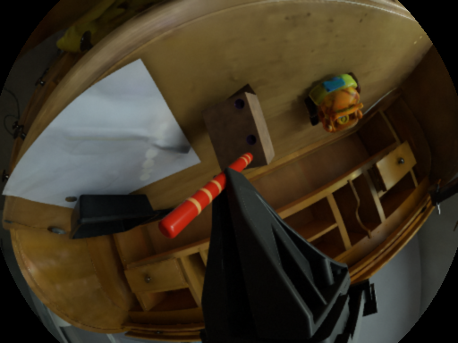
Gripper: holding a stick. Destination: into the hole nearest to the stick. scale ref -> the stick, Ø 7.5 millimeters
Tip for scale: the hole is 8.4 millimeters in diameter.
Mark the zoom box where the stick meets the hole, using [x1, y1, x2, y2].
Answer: [210, 110, 310, 210]
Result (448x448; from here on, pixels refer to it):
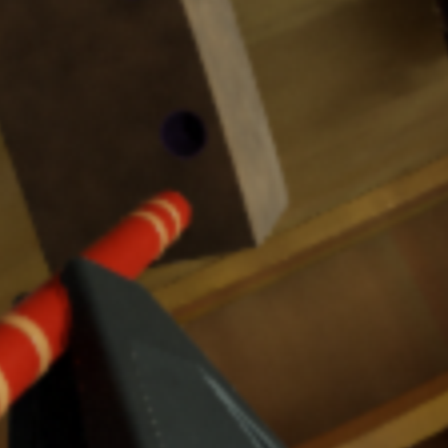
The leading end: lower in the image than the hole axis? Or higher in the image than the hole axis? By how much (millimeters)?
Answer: Lower, 8.5 mm
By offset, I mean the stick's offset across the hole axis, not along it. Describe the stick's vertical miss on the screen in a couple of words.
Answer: Too far down
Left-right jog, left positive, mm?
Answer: 4.7 mm
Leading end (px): [171, 210]
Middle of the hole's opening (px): [183, 134]
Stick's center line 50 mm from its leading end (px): [22, 342]
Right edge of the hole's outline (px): [205, 136]
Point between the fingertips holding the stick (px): [83, 289]
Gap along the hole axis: 19.9 mm
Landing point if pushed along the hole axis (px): [205, 181]
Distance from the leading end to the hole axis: 9.7 mm
